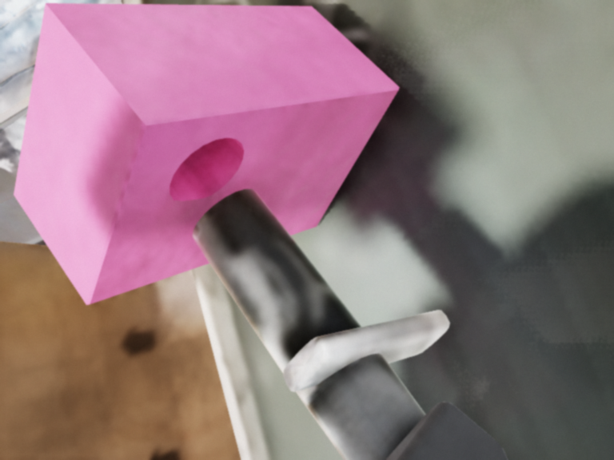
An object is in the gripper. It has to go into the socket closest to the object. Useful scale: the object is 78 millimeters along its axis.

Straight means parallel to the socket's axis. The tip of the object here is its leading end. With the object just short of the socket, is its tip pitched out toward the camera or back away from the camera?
Out toward the camera
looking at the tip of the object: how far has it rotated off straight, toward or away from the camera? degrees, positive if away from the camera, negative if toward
-4°
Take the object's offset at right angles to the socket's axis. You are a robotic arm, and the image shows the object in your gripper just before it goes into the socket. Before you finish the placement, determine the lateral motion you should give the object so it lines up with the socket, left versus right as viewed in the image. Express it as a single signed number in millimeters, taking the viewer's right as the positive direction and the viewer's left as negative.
+3.1 mm
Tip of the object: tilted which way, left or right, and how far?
3° to the right
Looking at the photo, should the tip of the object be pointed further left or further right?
It should be pointed further left.
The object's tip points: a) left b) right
b
